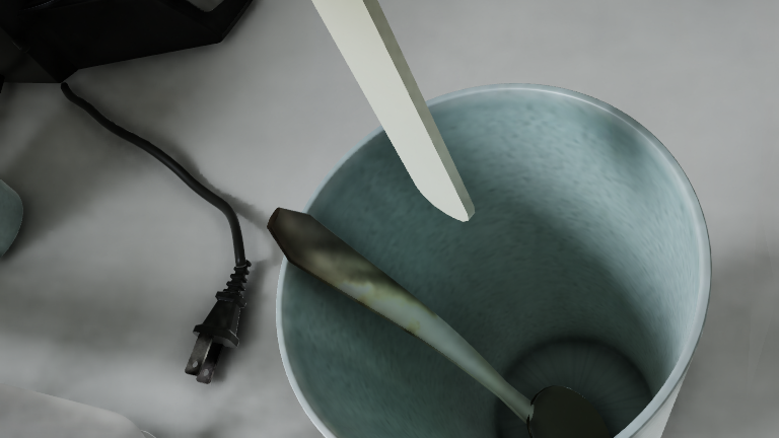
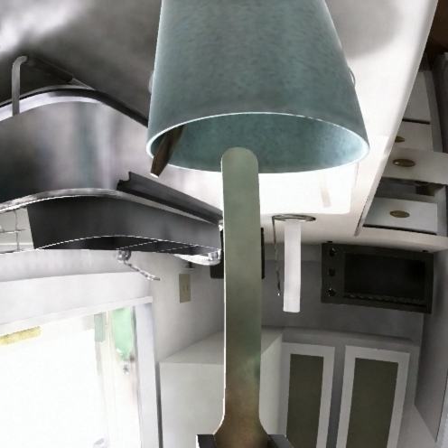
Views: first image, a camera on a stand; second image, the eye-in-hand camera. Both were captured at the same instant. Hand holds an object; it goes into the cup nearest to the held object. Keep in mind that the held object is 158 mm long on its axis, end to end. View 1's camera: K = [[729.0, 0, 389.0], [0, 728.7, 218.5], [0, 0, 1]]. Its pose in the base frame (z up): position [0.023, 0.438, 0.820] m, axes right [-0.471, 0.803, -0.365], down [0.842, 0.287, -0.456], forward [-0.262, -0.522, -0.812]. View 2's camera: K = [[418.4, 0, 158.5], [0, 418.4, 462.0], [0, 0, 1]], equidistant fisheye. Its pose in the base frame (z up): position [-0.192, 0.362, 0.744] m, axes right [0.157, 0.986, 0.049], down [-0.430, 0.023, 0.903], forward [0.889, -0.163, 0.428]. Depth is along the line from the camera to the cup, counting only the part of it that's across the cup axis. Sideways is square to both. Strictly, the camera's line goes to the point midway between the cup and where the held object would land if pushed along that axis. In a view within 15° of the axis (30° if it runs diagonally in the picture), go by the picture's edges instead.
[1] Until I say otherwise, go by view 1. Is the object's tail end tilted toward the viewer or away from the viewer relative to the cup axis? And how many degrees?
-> Away, 3°
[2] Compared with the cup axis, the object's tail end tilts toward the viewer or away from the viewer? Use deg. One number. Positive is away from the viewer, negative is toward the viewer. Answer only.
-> 3
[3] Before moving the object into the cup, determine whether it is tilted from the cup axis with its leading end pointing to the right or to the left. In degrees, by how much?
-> Left, 3°
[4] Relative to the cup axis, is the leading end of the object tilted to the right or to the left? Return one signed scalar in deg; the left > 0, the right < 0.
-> 3
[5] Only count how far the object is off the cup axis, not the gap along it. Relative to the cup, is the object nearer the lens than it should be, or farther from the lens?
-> Farther
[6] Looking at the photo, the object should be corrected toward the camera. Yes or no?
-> Yes
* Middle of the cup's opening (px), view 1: (470, 263)
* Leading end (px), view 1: (452, 211)
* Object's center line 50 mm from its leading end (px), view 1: (364, 41)
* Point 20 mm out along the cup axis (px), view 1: (440, 218)
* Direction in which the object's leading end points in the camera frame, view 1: [0.34, 0.52, 0.79]
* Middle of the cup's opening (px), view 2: (258, 150)
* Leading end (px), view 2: (238, 148)
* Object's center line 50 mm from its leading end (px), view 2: (243, 269)
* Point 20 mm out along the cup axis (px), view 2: (260, 194)
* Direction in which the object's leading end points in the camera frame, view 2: [-0.03, -0.93, -0.37]
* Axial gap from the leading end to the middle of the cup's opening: 2.0 mm
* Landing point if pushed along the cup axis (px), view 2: (238, 143)
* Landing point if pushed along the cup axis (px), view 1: (455, 216)
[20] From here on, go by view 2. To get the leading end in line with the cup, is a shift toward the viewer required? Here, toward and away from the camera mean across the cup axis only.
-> No
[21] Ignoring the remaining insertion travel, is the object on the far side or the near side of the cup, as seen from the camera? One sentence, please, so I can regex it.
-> It is on the near side.
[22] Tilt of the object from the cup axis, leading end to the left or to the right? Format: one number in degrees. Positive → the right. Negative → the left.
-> 0
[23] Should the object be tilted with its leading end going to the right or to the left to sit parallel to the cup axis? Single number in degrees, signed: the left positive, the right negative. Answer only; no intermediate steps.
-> 0
